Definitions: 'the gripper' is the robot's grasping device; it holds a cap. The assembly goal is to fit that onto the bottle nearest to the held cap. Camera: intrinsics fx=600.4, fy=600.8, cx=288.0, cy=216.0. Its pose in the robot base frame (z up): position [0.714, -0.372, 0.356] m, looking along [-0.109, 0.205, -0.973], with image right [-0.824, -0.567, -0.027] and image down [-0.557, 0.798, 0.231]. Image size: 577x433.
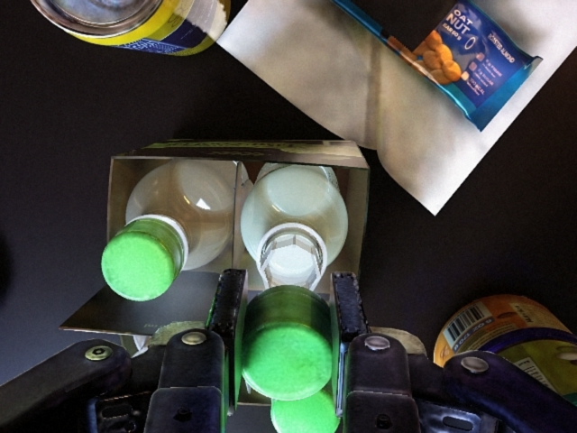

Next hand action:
Swing the cap's tail end 8.6° toward the viewer, pivoting on its leading end. Shift the cap 2.6 mm toward the viewer. Then guide it straight on.
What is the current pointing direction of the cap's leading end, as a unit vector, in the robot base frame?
[0.09, -0.12, -0.99]
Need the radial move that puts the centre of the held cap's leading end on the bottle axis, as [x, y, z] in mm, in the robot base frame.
[1.7, -2.1, 0.0]
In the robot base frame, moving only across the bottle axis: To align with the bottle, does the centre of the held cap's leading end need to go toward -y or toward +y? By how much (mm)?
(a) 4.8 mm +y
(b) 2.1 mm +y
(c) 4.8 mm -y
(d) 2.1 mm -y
d
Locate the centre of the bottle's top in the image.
(290, 273)
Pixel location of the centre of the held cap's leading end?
(288, 325)
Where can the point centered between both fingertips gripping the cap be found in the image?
(289, 301)
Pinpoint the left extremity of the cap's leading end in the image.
(242, 322)
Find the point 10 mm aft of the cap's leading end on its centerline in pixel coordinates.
(287, 345)
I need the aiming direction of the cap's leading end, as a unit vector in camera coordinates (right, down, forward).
[0.02, -0.37, 0.93]
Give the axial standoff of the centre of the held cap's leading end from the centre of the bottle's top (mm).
36.8
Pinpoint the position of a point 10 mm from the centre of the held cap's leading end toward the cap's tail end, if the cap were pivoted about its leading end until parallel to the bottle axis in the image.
(287, 340)
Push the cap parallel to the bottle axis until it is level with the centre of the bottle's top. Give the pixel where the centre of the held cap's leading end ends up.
(291, 281)
